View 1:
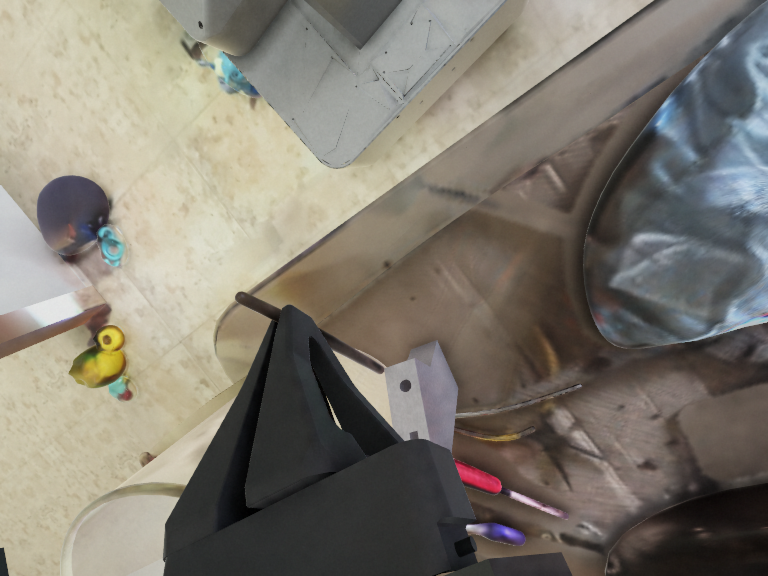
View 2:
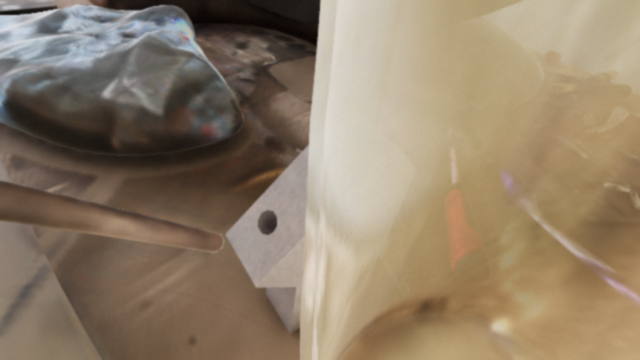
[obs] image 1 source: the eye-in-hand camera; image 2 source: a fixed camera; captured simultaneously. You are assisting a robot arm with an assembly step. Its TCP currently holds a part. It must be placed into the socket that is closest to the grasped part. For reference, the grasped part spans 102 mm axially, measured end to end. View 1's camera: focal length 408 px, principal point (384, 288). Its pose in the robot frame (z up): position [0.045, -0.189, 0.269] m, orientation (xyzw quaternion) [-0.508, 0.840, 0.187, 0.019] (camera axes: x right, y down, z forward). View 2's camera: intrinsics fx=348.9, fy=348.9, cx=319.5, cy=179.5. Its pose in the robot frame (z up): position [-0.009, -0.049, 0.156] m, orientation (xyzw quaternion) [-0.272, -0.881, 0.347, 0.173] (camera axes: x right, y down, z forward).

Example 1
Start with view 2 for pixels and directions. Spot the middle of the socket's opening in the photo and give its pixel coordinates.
(267, 222)
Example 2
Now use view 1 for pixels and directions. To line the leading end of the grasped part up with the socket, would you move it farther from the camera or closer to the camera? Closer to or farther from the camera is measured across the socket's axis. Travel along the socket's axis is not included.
Closer
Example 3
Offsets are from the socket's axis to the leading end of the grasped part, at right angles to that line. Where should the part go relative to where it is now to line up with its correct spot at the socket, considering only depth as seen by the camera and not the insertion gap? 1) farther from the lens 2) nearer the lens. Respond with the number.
2
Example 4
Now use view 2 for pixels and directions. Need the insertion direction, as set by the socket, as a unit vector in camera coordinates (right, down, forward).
[0.47, 0.25, 0.85]
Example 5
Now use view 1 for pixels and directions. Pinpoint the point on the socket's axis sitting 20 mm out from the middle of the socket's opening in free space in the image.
(387, 377)
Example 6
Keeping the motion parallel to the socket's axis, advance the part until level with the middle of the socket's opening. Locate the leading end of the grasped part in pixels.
(396, 377)
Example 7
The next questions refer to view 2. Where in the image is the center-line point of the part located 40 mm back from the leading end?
(26, 211)
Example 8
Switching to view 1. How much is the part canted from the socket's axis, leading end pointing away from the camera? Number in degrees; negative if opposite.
1.1
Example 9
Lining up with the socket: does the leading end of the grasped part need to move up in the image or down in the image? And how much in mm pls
Down, 2 mm
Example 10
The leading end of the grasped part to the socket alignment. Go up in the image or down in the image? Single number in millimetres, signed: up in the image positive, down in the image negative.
-2
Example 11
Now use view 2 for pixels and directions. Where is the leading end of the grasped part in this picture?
(221, 243)
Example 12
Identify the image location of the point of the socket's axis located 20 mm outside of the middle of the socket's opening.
(217, 209)
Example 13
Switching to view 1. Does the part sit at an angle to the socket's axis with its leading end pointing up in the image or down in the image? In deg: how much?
Down, 1.2°
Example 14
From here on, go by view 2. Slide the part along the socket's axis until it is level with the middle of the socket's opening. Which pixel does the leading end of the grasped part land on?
(261, 248)
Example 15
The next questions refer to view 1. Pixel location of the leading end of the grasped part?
(382, 370)
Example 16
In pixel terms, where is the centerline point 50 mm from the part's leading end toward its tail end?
(327, 342)
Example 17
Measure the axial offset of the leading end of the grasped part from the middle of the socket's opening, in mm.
16 mm
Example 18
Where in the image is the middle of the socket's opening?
(405, 385)
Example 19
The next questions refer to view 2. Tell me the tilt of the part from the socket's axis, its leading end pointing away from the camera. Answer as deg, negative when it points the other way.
-1.5
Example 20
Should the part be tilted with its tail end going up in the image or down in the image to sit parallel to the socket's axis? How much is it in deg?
Down, 0.8°
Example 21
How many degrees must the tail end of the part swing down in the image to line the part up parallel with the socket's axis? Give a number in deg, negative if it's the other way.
0.8
